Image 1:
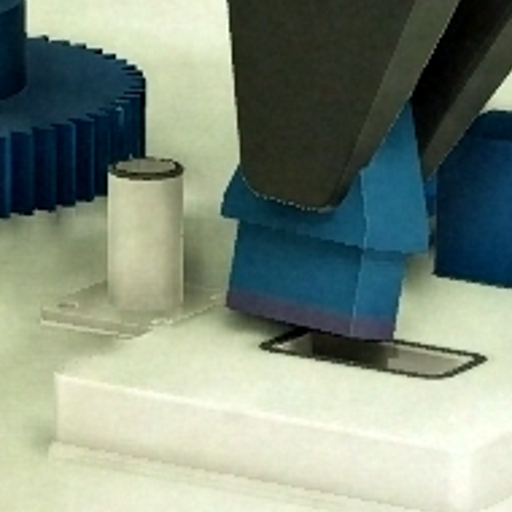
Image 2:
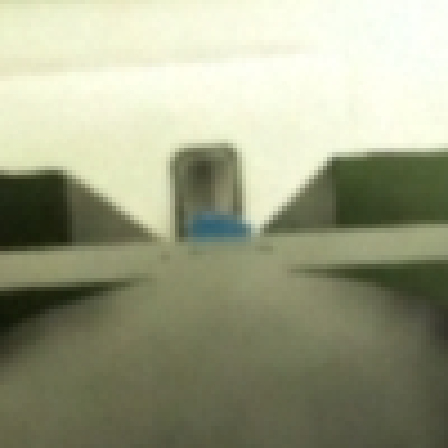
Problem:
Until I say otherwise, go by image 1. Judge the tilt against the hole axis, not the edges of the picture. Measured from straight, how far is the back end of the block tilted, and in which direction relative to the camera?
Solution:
11.6°, away from the camera
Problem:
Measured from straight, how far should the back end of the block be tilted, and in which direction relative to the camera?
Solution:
11.6°, toward the camera
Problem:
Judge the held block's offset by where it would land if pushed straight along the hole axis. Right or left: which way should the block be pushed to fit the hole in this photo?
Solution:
It should be pushed to the right.
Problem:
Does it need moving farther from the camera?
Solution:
No.
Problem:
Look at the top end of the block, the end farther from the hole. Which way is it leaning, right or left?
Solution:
Right
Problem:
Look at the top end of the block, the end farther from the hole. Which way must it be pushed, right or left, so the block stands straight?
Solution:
Left
